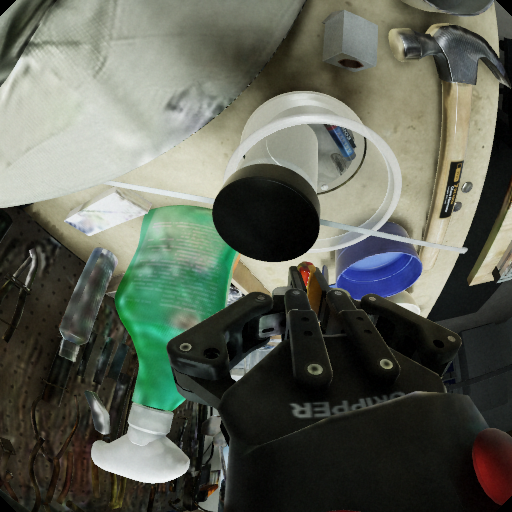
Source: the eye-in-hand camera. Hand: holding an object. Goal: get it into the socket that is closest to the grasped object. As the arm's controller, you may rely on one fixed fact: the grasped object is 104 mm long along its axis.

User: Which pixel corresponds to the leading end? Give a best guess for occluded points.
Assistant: [307, 265]
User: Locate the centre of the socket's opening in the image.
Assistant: [350, 63]
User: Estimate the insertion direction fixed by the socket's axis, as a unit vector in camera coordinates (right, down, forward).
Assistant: [0.09, -0.89, -0.45]
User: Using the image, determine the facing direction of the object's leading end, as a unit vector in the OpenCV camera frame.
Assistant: [0.04, -0.82, -0.57]
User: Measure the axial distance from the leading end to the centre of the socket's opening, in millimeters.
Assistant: 128.3
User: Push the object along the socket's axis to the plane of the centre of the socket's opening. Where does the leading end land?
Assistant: [338, 58]
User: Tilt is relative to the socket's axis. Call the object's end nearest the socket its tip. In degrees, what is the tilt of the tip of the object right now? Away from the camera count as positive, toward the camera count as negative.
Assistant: -8°
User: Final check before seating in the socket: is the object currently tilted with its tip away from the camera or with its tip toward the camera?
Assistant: It is tilted with its tip 8° toward the camera.
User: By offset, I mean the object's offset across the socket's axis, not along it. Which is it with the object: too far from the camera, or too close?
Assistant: Too close to the camera, 5.1 mm.
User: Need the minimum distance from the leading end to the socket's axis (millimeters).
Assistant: 8.5
